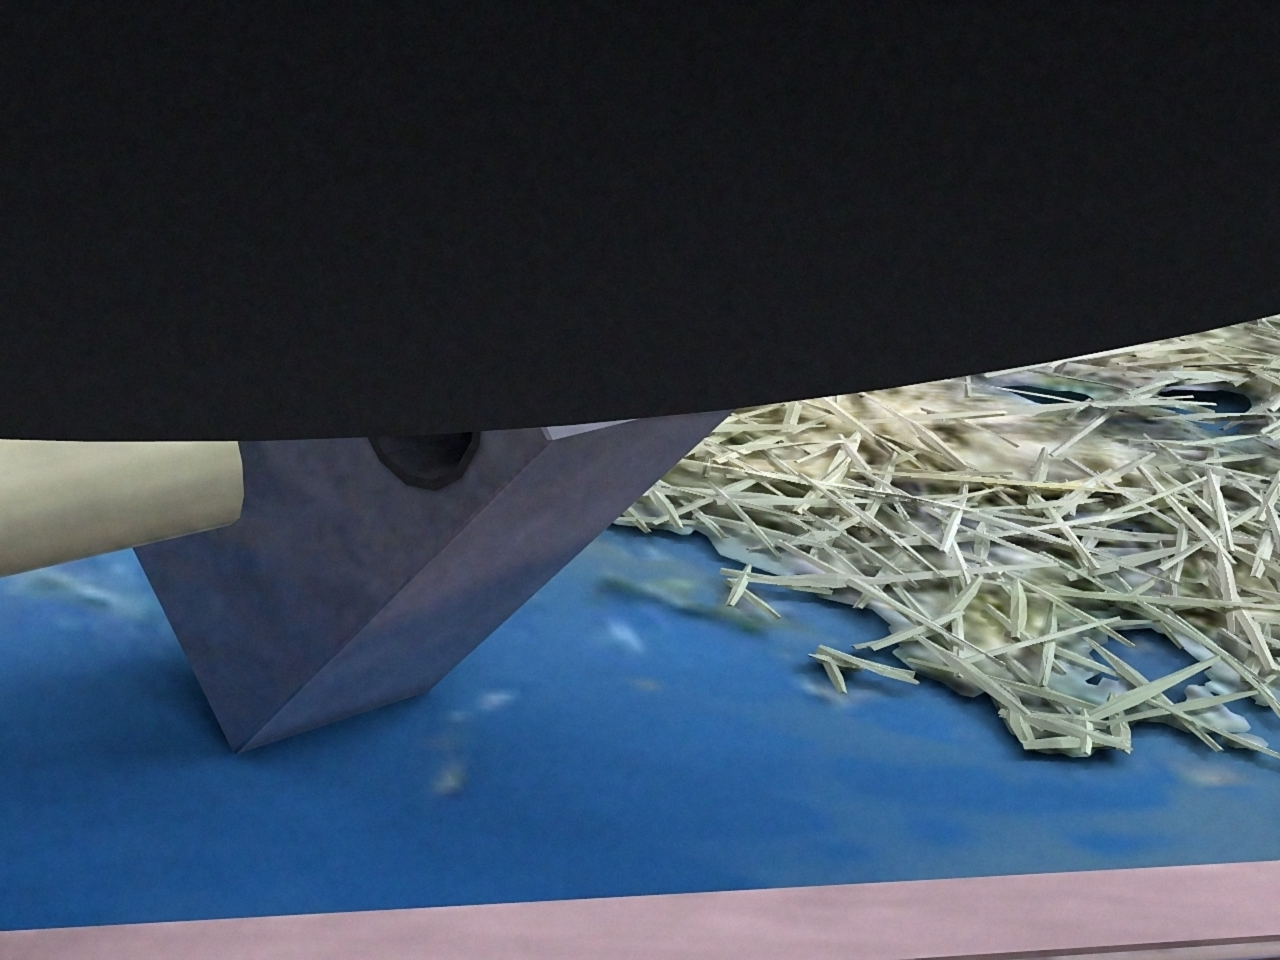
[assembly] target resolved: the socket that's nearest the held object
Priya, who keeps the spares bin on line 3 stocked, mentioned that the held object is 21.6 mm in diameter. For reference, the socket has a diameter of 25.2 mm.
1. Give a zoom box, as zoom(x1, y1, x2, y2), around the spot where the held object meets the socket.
zoom(0, 40, 770, 810)
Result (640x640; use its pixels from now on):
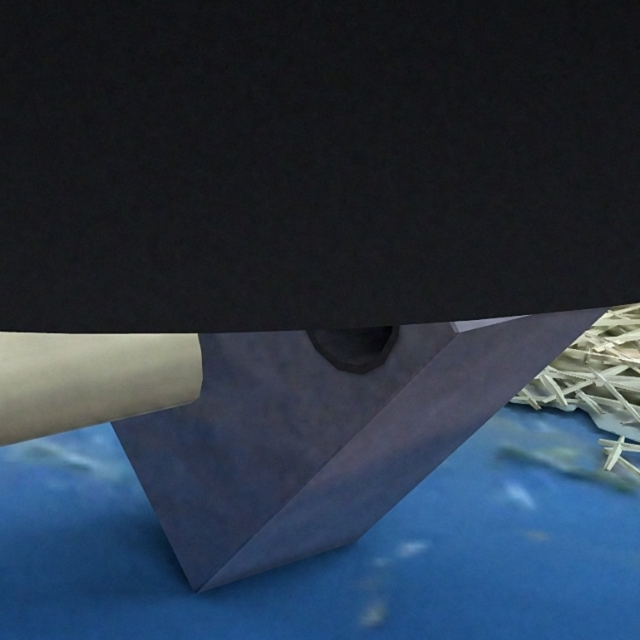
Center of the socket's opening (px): (345, 292)
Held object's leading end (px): (178, 338)
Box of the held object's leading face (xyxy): [154, 274, 202, 402]
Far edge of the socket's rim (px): (300, 302)
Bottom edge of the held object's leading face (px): (192, 403)
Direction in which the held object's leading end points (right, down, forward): [0.87, -0.21, 0.45]
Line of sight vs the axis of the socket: 50.9 degrees
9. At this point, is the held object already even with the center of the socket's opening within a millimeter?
No
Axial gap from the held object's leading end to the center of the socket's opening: 29.4 mm
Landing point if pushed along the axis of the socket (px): (317, 308)
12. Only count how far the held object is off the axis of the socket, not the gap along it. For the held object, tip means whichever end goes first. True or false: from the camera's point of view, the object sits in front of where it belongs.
False
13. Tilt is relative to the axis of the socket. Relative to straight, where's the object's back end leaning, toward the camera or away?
It's leaning away from the camera.
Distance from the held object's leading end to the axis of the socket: 8.6 mm
